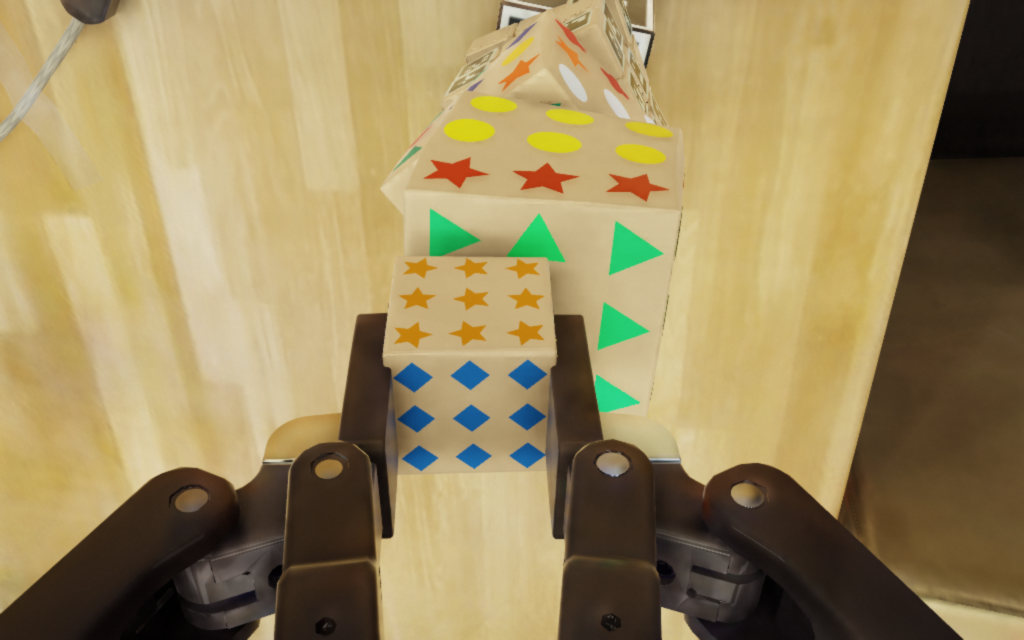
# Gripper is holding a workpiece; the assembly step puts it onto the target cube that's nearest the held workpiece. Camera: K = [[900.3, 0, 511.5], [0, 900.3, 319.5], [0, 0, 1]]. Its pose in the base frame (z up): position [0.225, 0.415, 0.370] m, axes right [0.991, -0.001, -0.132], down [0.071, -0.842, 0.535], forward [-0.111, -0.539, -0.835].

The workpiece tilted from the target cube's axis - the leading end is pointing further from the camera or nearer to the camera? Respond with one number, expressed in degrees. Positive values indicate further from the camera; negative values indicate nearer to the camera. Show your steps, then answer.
Leading end at [472, 315]
30 mm back along its center line: [471, 417]
If it were straight, that would be at [443, 405]
The difference has a component of 6.1 px further from the camera
At about 4.35 px/mm, that's 6.1 / 4.35 = 1.4 mm
Its tail end leans asin(1.4 / 30) = 3° that way, so its leading end points nearer to the camera
Answer: -3
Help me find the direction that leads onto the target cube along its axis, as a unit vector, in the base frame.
[0.00, 0.00, -1.00]
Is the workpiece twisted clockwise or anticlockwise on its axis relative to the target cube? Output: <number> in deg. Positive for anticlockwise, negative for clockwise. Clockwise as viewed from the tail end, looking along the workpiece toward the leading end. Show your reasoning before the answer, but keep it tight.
Across its leading end, its midline runs from [398, 315] to [545, 315]
Matched to the target cube, that would run from [398, 313] to [544, 316]
So it's rolled about 2° anticlockwise
Answer: 2
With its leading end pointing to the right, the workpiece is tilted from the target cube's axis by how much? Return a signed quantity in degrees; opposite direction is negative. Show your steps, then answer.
Leading end at [472, 315]
30 mm back along its center line: [471, 417]
If it were straight, that would be at [443, 405]
The difference has a component of 30.0 px to the right
At about 5.64 px/mm, that's 30.0 / 5.64 = 5.3 mm
Its tail end leans asin(5.3 / 30) = 10° that way, so its leading end points to the left
Answer: -10
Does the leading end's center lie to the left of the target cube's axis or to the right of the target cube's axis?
Left
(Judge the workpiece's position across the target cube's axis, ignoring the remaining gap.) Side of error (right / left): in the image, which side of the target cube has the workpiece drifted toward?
Left
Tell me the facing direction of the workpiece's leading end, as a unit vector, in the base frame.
[-0.16, 0.08, -0.98]
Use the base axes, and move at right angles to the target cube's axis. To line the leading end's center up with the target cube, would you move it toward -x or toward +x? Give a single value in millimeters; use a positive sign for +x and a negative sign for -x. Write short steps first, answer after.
Move to the right ≈ 12.0 mm, along [0.97, -0.22, 0.00]
Move further from the camera ≈ 1.6 mm, along [-0.22, -0.97, 0.00]
x: 12.0 × 0.97 + 1.6 × -0.22 = 11.3 mm
Answer: 11.3
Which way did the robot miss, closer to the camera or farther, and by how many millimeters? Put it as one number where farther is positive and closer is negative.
-1.6 mm
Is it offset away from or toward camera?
Toward
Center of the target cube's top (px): [530, 319]
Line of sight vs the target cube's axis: 33°
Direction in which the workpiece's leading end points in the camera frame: [-0.03, -0.61, 0.79]
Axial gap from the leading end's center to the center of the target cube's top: 6.4 mm
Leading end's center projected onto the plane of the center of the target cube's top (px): [477, 299]
